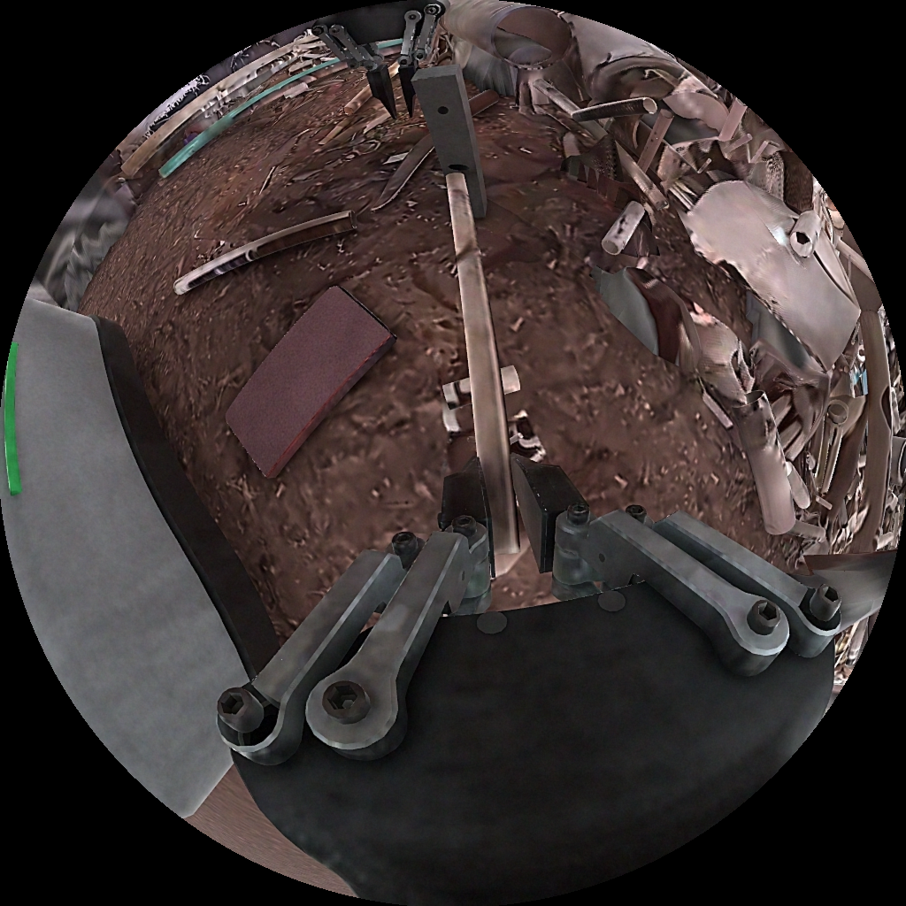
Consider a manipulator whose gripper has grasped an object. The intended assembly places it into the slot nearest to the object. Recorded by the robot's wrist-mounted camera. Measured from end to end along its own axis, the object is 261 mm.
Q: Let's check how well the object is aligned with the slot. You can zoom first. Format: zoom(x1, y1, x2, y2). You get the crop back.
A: zoom(410, 150, 510, 250)
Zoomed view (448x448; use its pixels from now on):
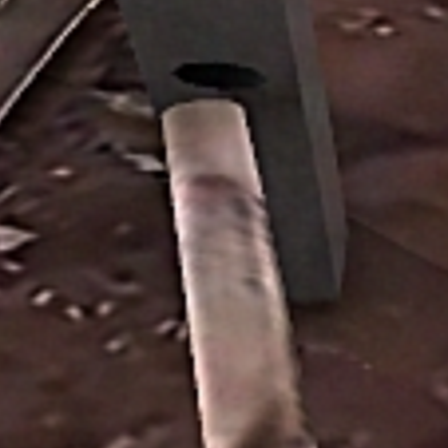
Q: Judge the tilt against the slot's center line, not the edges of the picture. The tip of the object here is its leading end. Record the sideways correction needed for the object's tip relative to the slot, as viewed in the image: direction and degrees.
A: Right, 9°
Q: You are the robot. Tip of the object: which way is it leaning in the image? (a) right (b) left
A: b
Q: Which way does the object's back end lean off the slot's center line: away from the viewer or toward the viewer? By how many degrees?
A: toward, 16°
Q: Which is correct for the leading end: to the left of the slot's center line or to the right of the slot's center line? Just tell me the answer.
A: left
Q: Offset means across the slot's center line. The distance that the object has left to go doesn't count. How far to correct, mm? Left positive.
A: -2 mm
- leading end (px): [201, 110]
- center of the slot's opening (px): [219, 76]
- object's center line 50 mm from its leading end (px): [226, 243]
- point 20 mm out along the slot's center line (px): [205, 140]
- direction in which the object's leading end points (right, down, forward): [-0.07, -0.97, 0.22]
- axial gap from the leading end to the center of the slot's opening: 11 mm
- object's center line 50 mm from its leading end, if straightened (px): [161, 297]
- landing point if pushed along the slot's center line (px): [209, 74]
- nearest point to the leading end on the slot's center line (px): [211, 111]
